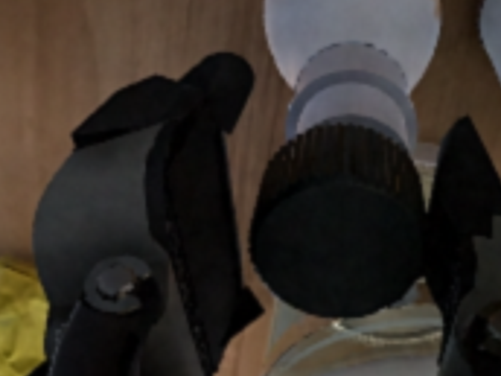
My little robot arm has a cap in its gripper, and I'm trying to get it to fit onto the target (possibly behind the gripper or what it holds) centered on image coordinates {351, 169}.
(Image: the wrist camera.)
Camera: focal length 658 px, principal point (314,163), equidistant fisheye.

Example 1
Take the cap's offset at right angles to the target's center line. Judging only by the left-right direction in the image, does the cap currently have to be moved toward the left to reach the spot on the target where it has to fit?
No
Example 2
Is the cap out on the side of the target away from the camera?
No
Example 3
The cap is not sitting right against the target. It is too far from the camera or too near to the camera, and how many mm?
Too near to the camera, by 3 mm.
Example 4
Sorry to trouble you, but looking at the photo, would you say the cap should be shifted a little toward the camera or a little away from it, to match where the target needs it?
away
